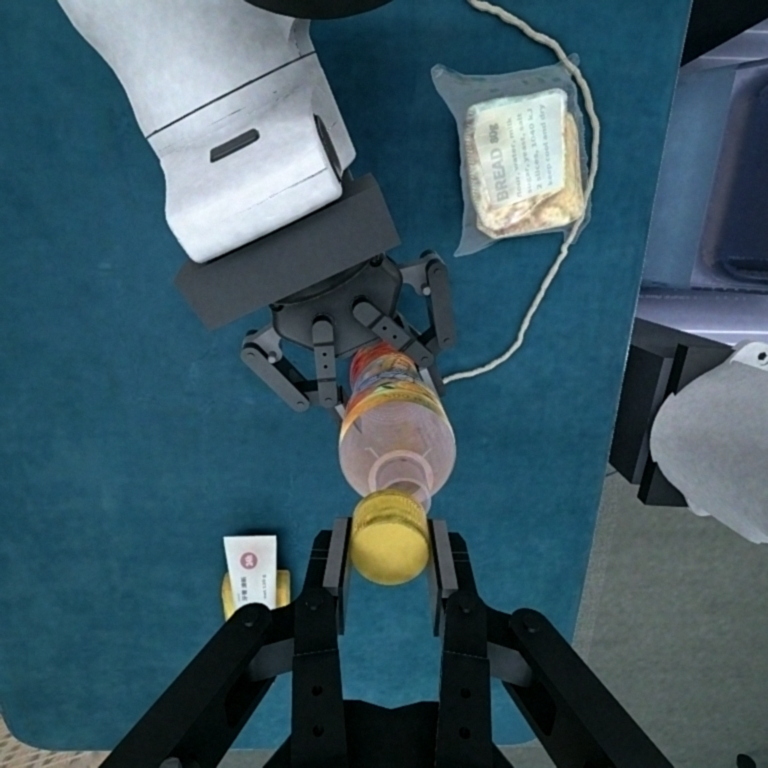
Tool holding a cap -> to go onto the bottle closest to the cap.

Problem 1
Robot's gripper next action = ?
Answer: Shift the cap 7 mm right and 4 mm farther from the camera. Then push it straight on.
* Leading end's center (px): (389, 521)
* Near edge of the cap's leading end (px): (386, 489)
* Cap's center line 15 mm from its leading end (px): (389, 544)
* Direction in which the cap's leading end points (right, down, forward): [0.00, -0.29, 0.96]
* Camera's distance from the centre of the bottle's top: 21.6 cm
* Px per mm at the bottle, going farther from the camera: 1.9
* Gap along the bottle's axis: 21 mm
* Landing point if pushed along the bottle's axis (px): (388, 494)
